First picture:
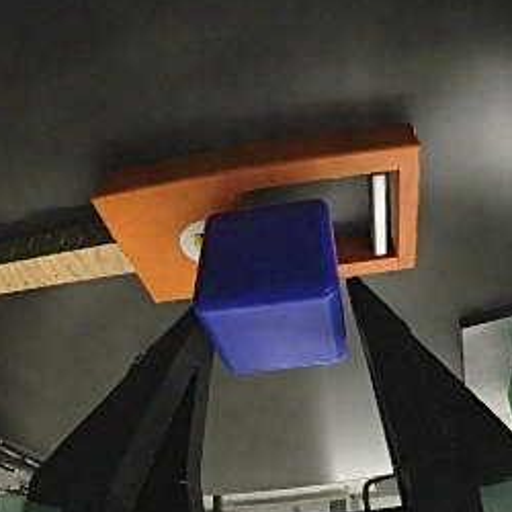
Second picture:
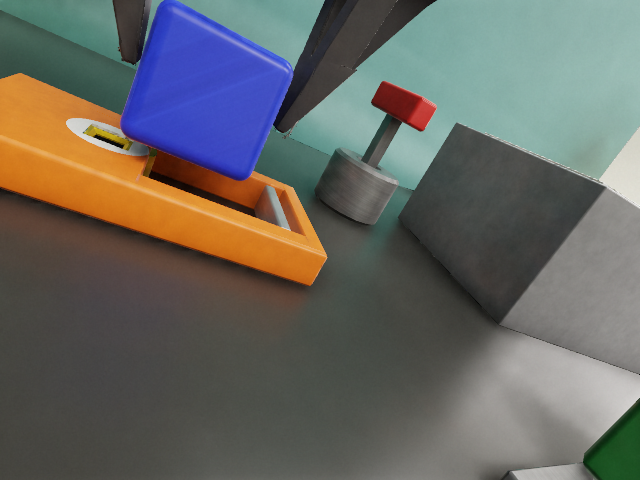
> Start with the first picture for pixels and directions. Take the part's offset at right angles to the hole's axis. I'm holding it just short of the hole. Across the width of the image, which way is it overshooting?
To the left.
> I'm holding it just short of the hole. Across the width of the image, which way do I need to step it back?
To the right.
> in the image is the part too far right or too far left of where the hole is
too far left
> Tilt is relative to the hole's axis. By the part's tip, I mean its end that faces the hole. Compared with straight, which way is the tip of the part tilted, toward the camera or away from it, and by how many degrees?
Away from the camera, 4°
